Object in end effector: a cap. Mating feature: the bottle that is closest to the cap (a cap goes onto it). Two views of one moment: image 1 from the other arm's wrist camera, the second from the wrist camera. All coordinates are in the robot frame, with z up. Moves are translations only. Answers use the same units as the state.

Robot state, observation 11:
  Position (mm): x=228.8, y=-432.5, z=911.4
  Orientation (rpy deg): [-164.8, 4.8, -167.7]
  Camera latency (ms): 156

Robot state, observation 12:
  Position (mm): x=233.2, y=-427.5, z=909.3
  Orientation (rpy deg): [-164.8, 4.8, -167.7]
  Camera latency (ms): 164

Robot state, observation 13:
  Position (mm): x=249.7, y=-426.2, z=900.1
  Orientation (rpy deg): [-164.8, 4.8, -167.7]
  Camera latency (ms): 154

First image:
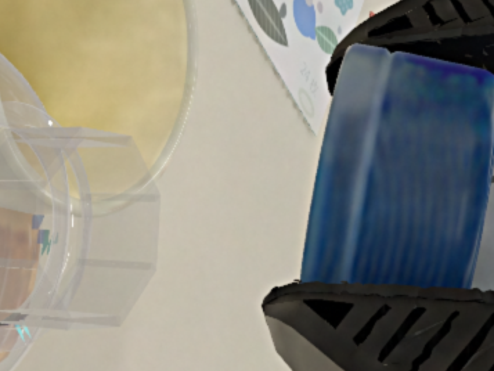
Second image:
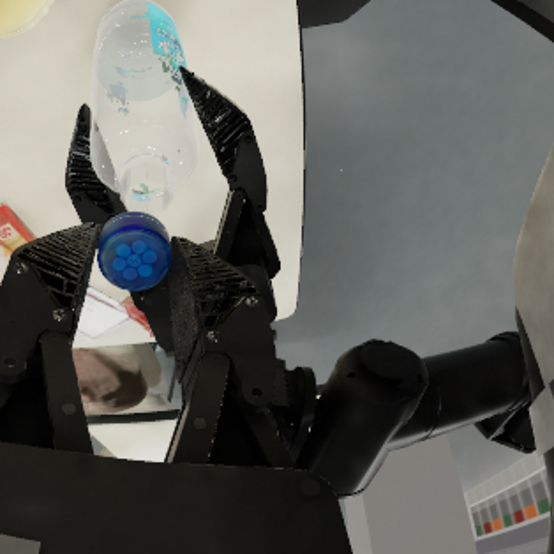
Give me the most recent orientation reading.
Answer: [-164.8, 4.8, -167.7]
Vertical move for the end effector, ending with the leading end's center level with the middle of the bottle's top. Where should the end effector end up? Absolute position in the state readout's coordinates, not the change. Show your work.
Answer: Now at x=249.7, y=-426.2, z=900.1
Move by x=0.0, y=0.0, z=-29.2
x: 249.7 + 0.0 = 249.7
y: -426.2 + 0.0 = -426.2
z: 900.1 - 29.2 = 870.9
Answer: x=249.7, y=-426.2, z=870.9
